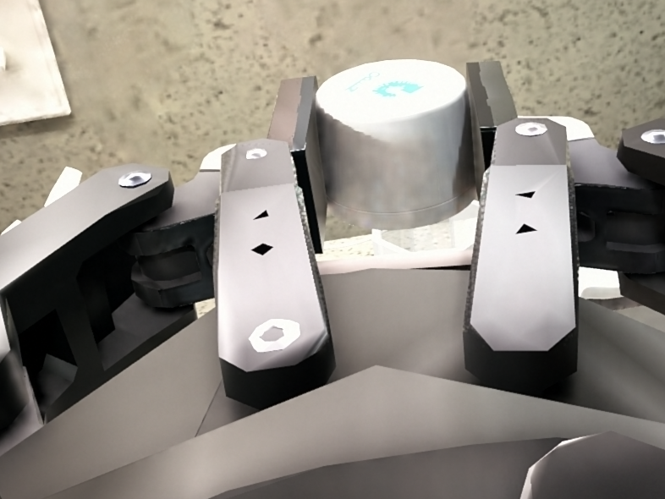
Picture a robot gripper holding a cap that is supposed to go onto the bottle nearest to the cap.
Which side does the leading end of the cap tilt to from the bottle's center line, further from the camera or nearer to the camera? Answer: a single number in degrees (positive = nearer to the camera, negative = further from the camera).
-1

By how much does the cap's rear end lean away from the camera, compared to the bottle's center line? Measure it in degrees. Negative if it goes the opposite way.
-1

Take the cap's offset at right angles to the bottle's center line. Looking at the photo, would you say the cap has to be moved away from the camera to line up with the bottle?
Yes

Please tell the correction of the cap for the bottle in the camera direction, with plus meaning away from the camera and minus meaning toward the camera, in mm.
+2.0 mm
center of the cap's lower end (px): (400, 189)
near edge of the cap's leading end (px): (403, 231)
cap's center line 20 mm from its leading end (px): (391, 101)
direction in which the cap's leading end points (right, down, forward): [0.10, 0.87, 0.48]
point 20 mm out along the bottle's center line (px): (423, 138)
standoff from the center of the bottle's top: 9.7 mm
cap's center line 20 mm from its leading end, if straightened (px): (391, 100)
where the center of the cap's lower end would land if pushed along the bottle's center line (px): (404, 229)
